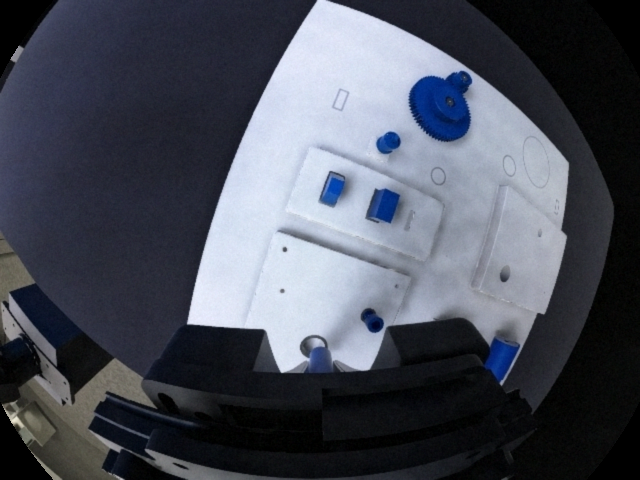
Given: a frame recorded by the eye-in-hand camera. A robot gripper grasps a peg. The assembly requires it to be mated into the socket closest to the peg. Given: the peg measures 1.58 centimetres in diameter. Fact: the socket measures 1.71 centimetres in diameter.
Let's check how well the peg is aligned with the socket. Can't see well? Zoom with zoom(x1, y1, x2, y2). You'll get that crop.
zoom(270, 320, 370, 420)
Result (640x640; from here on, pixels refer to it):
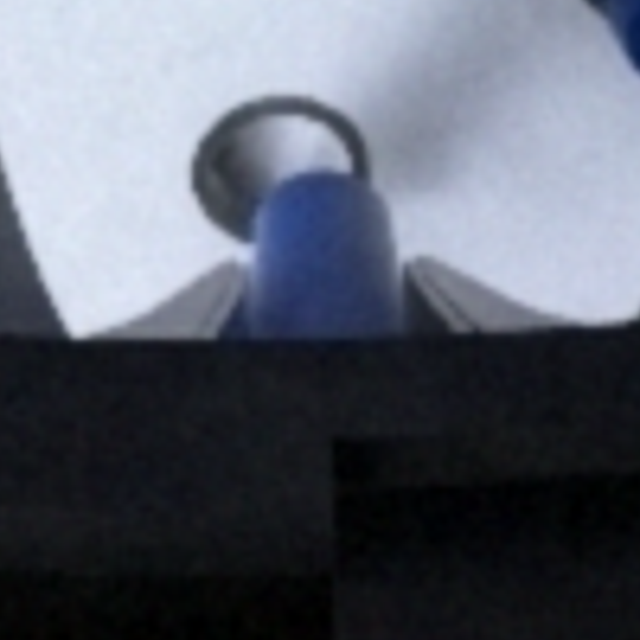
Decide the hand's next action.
Swing the peg's tail end 3.8 deg to the right and 11.3 deg further from the camera, pivoting on its leading end. Move the peg 4 mm to the left and 1 mm nearer to the camera. Then guide it straight in.
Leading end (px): (323, 230)
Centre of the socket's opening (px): (281, 174)
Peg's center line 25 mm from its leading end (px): (327, 320)
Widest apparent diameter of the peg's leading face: 138 px
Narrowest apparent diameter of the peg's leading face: 122 px
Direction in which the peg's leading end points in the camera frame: [-0.02, 0.09, 1.00]
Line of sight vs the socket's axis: 30.8 deg
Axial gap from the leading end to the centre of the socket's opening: 13 mm
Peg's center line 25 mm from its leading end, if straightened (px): (352, 356)
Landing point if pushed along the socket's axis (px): (310, 173)
